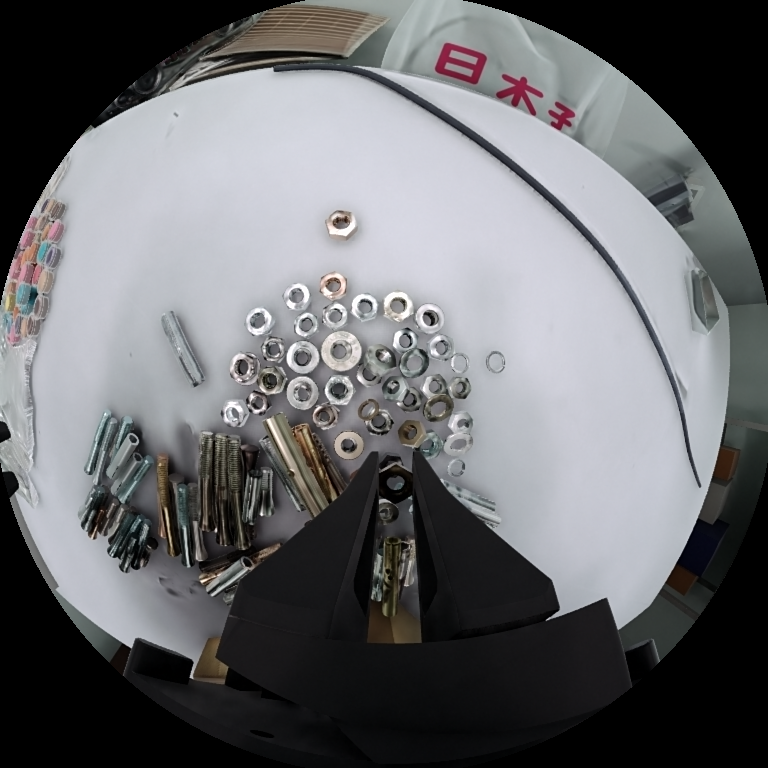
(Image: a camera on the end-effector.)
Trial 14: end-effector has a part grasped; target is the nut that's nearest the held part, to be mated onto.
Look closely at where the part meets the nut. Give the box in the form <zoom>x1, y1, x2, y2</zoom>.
<zoom>330, 390, 440, 500</zoom>
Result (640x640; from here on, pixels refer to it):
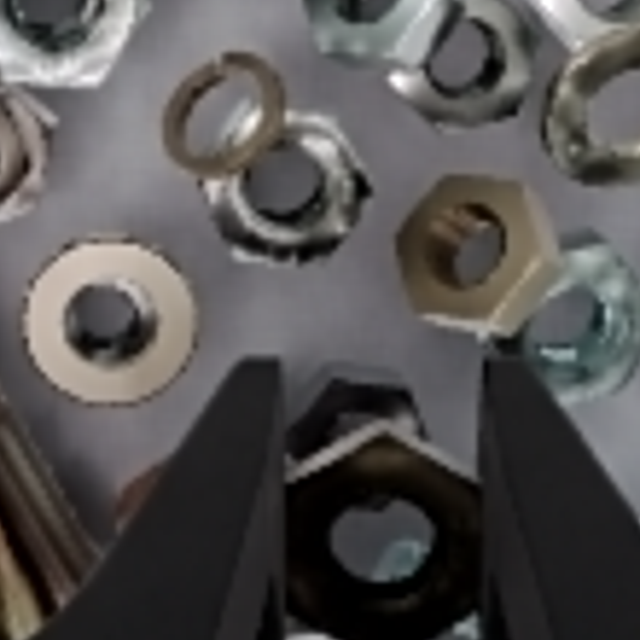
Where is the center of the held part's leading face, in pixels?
(381, 530)
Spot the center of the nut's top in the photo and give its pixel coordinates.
(359, 448)
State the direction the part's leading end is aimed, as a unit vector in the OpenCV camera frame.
[0.02, 0.14, 0.99]
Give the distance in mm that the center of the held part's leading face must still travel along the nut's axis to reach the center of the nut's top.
29.6 mm
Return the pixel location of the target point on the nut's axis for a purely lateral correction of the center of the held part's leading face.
(416, 590)
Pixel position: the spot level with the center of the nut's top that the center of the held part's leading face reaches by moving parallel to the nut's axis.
(330, 395)
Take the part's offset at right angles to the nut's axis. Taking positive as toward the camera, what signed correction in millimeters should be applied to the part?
-5.9 mm
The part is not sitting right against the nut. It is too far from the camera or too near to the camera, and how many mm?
Too near to the camera, by 5.9 mm.
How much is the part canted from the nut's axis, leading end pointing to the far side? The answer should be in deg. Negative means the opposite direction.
+14
